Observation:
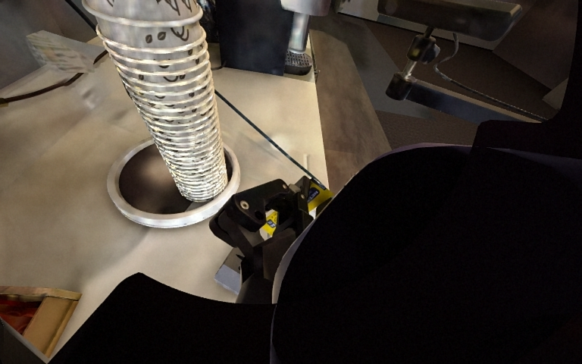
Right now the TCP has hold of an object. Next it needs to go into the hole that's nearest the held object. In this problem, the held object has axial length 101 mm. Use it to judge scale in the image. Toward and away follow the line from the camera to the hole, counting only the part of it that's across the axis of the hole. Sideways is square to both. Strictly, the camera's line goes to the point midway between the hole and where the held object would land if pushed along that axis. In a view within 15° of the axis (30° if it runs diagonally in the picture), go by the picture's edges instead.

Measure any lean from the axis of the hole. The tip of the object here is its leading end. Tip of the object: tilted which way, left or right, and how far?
9° to the left
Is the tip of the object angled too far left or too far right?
Too far left
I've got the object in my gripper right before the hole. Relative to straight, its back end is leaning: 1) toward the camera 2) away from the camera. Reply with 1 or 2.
1
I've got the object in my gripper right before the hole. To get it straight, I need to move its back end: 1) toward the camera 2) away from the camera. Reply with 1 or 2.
2
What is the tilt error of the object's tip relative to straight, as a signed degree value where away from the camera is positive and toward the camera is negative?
+2°
